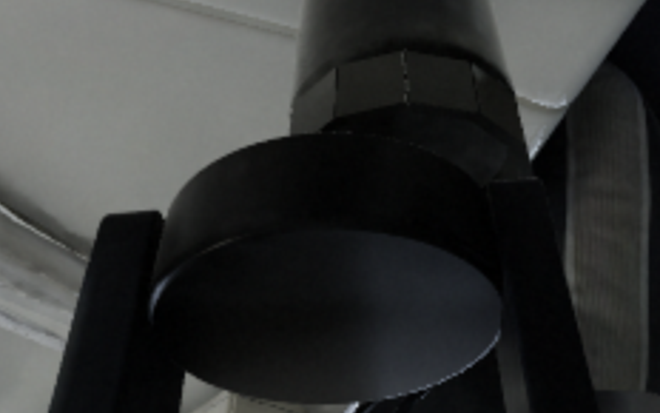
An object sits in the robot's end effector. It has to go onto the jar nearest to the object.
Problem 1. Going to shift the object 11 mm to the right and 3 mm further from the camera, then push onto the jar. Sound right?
Yes. It's already straight, so go ahead.
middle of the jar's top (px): [408, 195]
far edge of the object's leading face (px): [340, 323]
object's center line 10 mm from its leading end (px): [332, 308]
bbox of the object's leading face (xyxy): [165, 130, 495, 323]
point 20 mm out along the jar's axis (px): [415, 317]
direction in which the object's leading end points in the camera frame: [-0.06, -0.65, 0.76]
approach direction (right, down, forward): [-0.05, -0.63, 0.77]
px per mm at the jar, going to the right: 6.5
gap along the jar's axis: 10 mm
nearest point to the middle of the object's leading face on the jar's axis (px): [411, 250]
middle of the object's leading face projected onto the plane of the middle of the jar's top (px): [335, 186]
